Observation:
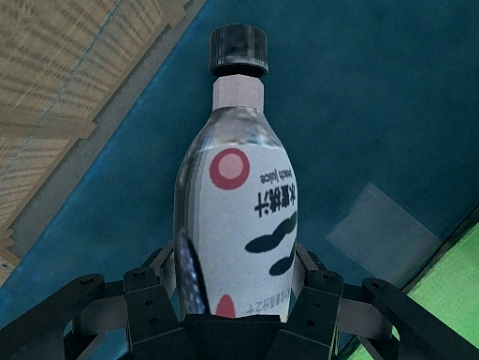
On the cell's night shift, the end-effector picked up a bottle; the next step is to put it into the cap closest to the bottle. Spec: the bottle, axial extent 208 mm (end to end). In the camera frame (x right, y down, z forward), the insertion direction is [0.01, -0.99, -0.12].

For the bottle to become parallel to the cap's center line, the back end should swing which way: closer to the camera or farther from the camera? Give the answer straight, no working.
Farther

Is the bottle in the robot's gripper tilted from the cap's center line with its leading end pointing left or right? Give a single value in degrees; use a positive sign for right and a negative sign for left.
+1

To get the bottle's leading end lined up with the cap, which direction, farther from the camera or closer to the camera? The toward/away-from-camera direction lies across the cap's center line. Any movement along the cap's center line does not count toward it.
Farther

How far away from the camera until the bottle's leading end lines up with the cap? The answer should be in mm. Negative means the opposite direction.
+2.8
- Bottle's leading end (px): (238, 84)
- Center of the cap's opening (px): (238, 73)
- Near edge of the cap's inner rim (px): (238, 63)
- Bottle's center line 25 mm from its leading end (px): (237, 129)
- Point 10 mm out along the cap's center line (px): (238, 91)
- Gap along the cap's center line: 7.0 mm
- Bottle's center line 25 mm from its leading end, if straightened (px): (238, 130)
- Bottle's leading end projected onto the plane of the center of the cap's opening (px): (238, 71)
